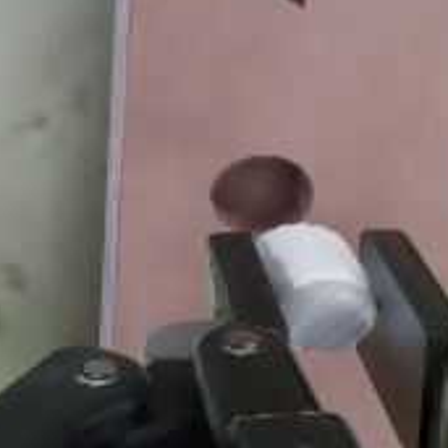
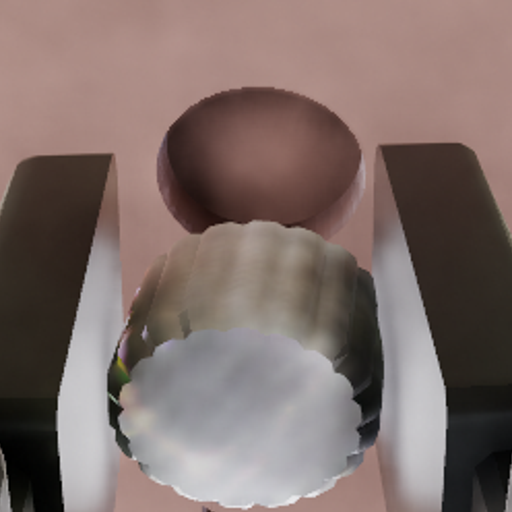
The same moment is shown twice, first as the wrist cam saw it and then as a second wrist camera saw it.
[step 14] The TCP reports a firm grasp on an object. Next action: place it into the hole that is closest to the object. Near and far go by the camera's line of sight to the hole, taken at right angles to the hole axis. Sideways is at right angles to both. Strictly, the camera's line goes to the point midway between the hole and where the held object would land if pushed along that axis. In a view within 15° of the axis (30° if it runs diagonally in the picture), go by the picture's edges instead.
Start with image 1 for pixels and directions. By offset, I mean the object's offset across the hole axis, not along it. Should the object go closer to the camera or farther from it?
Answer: Farther
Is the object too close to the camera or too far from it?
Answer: Too close
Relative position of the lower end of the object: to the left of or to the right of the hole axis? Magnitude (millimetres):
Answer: 0 mm
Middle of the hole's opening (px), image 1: [261, 196]
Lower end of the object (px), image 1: [296, 266]
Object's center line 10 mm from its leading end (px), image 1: [313, 296]
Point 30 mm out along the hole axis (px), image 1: [299, 267]
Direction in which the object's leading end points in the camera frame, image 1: [-0.05, -0.33, 0.94]
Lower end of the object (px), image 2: [259, 321]
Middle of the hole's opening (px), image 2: [260, 173]
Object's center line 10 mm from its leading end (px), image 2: [250, 380]
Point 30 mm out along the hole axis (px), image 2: [245, 290]
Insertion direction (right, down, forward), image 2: [0.11, -0.18, 0.98]
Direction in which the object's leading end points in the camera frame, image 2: [0.13, -0.18, 0.97]
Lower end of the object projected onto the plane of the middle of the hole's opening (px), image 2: [272, 188]
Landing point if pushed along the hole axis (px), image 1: [256, 190]
